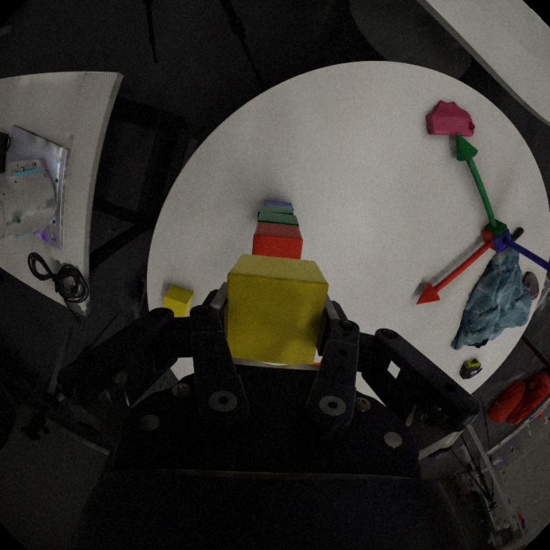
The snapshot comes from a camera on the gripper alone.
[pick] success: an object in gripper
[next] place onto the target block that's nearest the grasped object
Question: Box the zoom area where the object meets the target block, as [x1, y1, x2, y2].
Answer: [150, 130, 380, 360]
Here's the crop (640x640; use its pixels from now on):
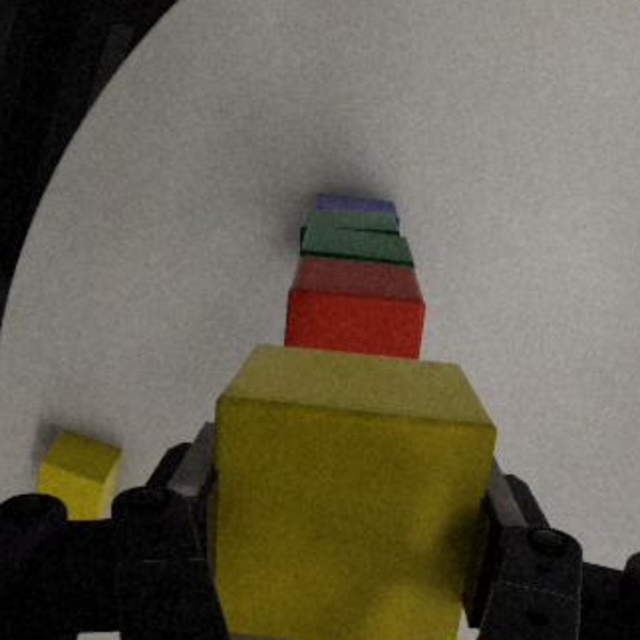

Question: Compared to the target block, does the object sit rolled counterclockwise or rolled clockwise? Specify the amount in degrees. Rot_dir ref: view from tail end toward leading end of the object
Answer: 0°

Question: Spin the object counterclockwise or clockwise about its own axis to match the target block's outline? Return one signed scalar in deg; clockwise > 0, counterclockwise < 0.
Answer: 0

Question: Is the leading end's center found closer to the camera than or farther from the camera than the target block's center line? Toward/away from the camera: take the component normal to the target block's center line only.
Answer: closer

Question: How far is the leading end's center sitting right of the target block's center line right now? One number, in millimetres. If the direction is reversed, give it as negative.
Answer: 0

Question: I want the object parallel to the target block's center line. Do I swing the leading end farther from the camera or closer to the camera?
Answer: closer

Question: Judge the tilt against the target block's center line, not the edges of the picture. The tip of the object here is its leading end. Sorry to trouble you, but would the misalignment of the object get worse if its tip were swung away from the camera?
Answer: Yes

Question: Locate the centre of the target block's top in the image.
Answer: [350, 358]

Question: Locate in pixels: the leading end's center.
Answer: [347, 450]

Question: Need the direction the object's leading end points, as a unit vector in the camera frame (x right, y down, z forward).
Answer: [0.00, -0.28, 0.96]

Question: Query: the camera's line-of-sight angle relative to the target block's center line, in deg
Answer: 23°

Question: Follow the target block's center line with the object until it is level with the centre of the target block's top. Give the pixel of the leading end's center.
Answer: [349, 324]
